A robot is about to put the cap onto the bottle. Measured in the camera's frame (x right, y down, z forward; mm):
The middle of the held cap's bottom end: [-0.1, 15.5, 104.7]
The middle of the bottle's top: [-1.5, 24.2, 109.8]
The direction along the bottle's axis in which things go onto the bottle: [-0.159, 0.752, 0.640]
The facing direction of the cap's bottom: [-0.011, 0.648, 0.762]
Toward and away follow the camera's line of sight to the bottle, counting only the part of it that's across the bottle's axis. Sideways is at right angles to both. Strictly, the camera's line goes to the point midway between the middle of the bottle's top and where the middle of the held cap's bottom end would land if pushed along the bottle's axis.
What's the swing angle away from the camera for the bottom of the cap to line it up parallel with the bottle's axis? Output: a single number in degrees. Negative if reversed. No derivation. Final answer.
-11

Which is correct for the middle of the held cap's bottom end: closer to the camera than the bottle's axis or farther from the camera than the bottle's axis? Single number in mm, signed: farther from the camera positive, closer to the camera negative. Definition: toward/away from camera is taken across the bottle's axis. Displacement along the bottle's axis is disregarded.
2

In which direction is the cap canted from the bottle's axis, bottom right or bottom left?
Right
